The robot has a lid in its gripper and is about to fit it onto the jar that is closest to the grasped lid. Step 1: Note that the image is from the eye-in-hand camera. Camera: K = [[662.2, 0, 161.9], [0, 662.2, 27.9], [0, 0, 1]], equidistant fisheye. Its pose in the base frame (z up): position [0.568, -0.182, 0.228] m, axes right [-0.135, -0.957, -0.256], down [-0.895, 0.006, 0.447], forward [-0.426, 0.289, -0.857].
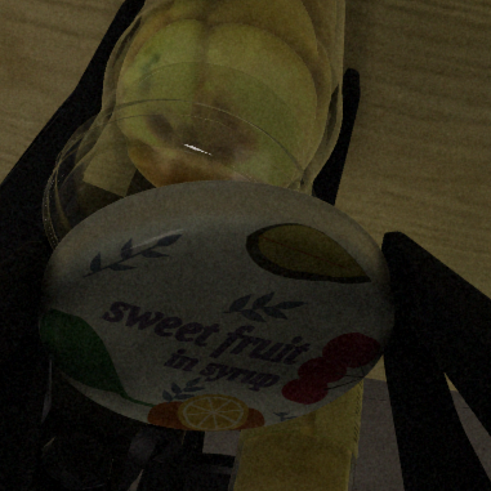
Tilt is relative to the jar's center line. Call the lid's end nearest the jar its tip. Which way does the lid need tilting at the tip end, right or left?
Right

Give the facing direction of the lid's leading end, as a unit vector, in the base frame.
[0.00, 0.21, -0.98]

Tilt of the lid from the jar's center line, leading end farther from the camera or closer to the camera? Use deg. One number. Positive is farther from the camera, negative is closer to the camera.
3

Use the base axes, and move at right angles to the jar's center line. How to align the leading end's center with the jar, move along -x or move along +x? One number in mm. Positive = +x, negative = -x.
-1.5

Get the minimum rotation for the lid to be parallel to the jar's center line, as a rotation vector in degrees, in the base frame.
[-12, 0, 0]

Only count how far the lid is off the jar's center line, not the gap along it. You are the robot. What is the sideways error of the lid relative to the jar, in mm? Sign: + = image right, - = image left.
+11.3 mm

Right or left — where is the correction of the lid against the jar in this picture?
Left

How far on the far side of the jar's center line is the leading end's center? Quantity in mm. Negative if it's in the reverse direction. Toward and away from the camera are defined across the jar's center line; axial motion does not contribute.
-5.1

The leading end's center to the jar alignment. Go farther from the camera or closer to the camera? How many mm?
Farther, 5.1 mm
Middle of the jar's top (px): (169, 250)
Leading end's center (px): (216, 310)
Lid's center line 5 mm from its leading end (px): (216, 333)
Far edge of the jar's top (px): (149, 327)
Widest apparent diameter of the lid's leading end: 347 px
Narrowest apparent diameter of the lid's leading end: 221 px
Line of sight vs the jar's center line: 48 degrees
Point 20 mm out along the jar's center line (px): (140, 329)
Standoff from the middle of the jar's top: 15.0 mm
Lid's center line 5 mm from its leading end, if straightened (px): (210, 332)
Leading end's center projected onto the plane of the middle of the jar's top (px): (232, 249)
